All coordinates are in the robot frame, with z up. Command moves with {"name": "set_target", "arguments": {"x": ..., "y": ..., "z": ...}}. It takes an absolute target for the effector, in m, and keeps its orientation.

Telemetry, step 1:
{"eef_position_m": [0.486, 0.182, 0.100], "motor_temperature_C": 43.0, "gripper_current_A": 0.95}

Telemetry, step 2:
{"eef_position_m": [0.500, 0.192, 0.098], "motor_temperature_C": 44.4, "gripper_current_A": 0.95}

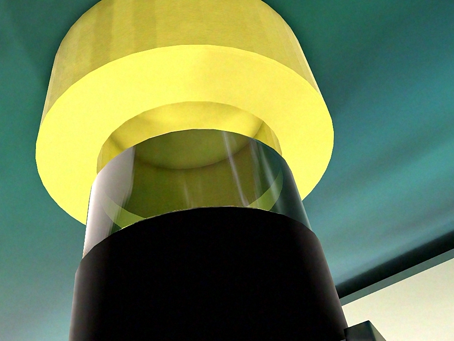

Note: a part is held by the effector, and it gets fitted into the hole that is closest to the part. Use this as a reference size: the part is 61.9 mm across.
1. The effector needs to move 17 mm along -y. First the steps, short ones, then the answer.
Now at [0.500, 0.192, 0.098]
Move by [0.000, -0.017, 0.000]
x: 0.500 + 0.000 = 0.500
y: 0.192 - 0.017 = 0.175
z: 0.098 + 0.000 = 0.098
Answer: {"name": "set_target", "arguments": {"x": 0.500, "y": 0.175, "z": 0.098}}
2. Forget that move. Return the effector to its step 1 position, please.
{"name": "set_target", "arguments": {"x": 0.486, "y": 0.182, "z": 0.100}}
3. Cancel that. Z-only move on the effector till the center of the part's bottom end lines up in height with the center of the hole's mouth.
{"name": "set_target", "arguments": {"x": 0.500, "y": 0.192, "z": 0.076}}
